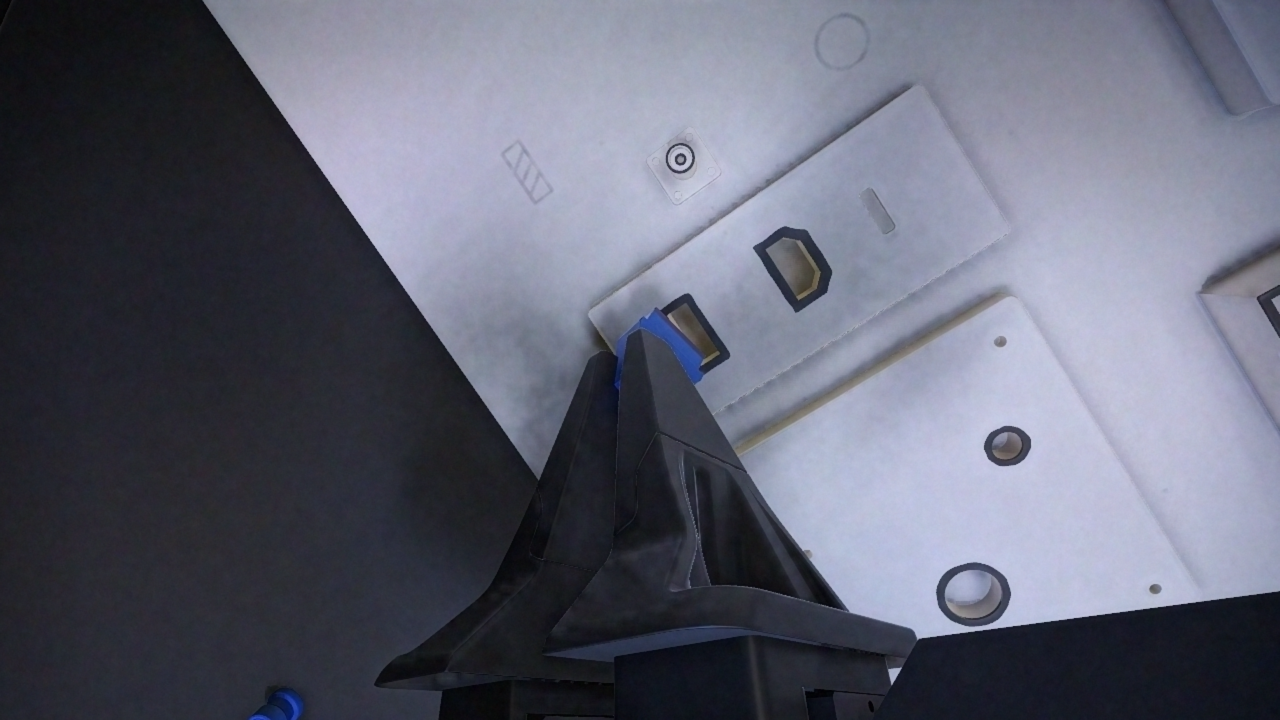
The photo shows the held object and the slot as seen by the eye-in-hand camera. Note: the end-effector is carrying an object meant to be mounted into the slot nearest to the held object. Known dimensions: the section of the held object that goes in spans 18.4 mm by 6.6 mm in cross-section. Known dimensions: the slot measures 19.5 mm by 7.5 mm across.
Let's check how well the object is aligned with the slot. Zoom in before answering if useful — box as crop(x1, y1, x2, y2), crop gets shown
crop(610, 290, 740, 420)
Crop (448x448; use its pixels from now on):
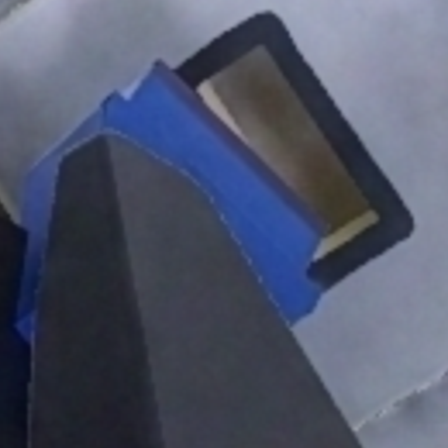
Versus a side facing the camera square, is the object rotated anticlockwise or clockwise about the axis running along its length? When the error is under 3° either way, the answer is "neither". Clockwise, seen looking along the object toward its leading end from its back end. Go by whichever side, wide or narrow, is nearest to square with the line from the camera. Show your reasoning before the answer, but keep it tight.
Across its leading end, its midline runs from [132, 82] to [301, 249]
Square to the camera, that would run from [117, 102] to [318, 231]
So it's rolled about 14° clockwise
Answer: clockwise
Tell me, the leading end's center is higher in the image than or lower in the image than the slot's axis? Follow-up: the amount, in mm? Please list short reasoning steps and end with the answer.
Leading end at [217, 166], slot at [287, 154]
Gap along the axis ≈ 28.3 mm
Pushed straight in, it lands at [242, 125]
Its miss has a component of 28.2 px toward the top of the picture
Scale that way ≈ 10.97 px/mm
Offset = 28.2 / 10.97 = 2.6 mm
Answer: higher, 2.6 mm
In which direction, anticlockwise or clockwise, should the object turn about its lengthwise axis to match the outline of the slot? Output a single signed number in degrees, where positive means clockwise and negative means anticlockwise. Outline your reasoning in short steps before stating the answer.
Across its leading end, its midline runs from [132, 82] to [301, 249]
Matched to the slot, that would run from [146, 72] to [287, 258]
So it's rolled about 10° anticlockwise
Answer: 10
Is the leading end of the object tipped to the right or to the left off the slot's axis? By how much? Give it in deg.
right, 13°
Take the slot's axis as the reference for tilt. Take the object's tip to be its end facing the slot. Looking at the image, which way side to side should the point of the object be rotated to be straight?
Left
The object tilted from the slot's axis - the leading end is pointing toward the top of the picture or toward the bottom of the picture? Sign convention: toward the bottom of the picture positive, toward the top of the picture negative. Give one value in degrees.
-21
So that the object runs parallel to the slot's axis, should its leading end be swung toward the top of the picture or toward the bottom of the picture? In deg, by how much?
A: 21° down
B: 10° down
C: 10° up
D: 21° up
A
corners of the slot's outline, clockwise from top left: [193, 87], [262, 41], [381, 220], [312, 265]
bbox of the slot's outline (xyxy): [193, 41, 381, 265]
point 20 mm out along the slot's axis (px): [276, 185]
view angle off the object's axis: 34°
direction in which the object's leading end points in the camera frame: [0.35, -0.50, 0.79]
